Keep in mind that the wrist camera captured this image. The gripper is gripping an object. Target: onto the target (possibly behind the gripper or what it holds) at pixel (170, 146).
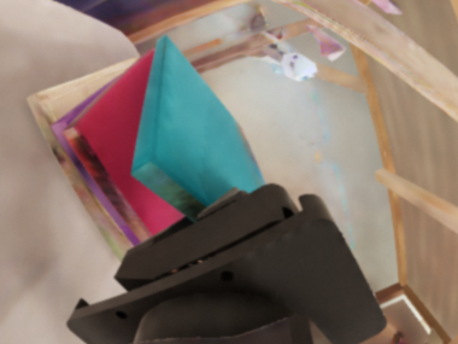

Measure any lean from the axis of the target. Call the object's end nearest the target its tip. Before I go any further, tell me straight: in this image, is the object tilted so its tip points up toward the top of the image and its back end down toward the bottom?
No
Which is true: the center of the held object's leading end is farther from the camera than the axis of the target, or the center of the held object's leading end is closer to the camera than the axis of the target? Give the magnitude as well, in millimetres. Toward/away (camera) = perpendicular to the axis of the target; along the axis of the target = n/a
Can't tell exactly from this view: somewhere between 3.0 mm closer and 13.0 mm farther. I'd look again from closer, or from another side.
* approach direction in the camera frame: [-0.94, 0.31, 0.13]
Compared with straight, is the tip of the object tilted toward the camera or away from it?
The tip is tilted 5° away from the camera.
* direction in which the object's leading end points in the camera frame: [-0.82, 0.53, 0.20]
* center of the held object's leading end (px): (210, 145)
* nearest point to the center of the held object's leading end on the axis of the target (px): (207, 134)
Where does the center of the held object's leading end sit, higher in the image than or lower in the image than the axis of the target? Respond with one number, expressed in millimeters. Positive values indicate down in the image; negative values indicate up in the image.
9.1
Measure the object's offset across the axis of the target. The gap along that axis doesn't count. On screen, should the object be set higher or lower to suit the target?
higher
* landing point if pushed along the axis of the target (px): (173, 156)
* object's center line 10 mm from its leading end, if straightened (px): (222, 141)
